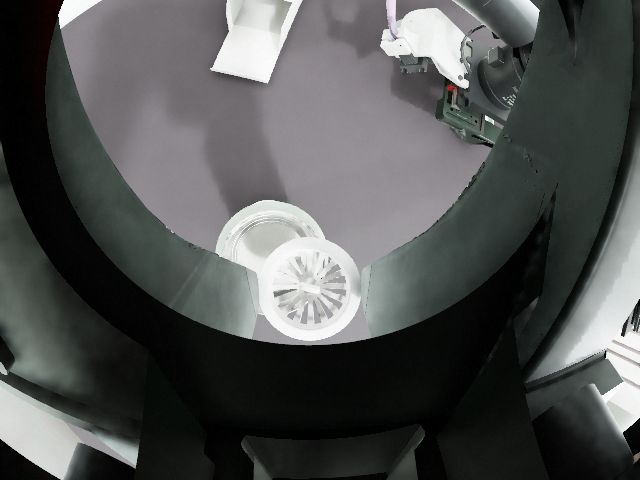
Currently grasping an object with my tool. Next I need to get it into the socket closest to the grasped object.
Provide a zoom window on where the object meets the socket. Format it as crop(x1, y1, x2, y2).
crop(150, 70, 450, 370)
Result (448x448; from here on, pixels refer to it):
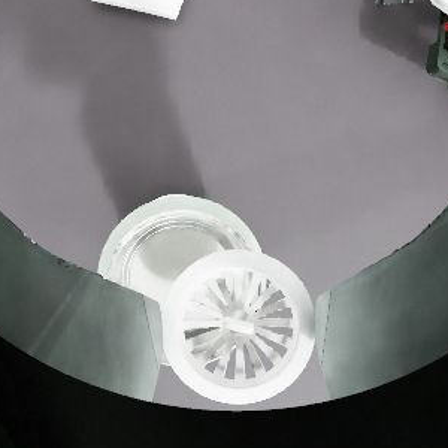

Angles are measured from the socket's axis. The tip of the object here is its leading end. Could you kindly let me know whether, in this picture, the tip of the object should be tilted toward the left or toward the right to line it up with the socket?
The tip should be tilted toward the left.

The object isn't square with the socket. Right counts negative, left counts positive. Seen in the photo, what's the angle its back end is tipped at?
6°

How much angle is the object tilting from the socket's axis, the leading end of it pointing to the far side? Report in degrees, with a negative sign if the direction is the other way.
15

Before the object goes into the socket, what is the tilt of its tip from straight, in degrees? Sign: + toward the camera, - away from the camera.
-15°

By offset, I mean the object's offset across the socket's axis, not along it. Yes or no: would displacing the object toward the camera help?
Yes

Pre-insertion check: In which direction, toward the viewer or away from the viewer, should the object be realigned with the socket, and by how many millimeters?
Toward the viewer, 13 mm

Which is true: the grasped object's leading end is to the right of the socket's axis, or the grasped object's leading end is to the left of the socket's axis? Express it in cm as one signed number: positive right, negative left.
1.3

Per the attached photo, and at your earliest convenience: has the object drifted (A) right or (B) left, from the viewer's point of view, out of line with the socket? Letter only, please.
A

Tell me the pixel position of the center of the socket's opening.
(183, 293)

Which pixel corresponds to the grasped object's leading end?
(239, 322)

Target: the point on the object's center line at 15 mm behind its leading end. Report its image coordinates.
(237, 327)

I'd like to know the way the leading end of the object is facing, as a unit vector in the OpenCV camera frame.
[-0.01, 0.07, 1.00]

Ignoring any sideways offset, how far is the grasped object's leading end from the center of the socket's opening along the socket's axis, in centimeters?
Can't tell exactly when looking along the axis: probably 0 to 1.4 cm. A side view would settle it.

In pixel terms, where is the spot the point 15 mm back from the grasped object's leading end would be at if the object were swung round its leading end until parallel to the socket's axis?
(247, 338)

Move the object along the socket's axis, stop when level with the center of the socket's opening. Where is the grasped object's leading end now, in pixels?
(235, 316)

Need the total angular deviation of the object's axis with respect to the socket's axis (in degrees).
16°
